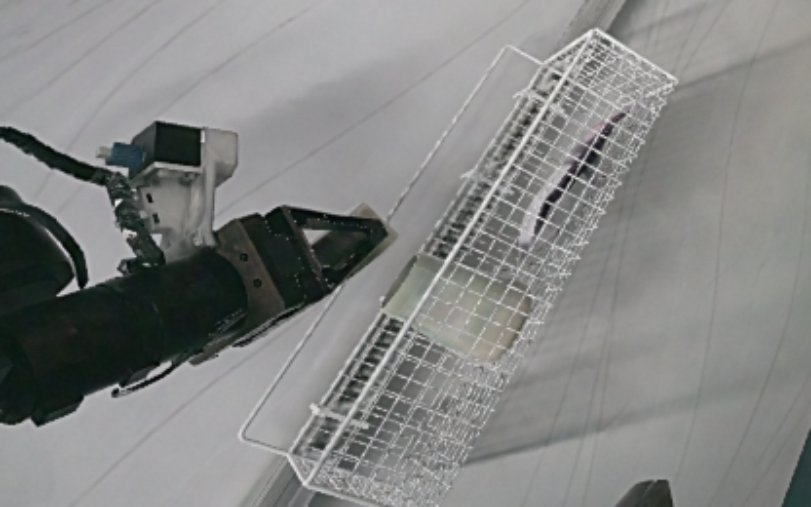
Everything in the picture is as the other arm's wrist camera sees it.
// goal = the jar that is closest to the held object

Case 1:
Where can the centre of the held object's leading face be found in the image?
x=368, y=258

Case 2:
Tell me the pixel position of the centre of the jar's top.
x=399, y=280

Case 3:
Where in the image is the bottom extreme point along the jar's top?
x=379, y=310

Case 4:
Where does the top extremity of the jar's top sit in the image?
x=418, y=251

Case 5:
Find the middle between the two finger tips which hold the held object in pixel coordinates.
x=360, y=242

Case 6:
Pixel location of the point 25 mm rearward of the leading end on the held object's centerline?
x=342, y=235

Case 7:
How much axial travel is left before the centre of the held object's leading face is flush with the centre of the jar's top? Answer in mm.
24.6 mm

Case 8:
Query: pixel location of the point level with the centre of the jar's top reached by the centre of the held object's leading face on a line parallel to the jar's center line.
x=402, y=272

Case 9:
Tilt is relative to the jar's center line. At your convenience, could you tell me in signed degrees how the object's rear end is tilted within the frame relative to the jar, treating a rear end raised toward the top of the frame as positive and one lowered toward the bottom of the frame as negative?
+18°

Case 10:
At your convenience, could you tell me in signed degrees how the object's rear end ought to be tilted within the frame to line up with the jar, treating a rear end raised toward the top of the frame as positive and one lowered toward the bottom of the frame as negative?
-18°
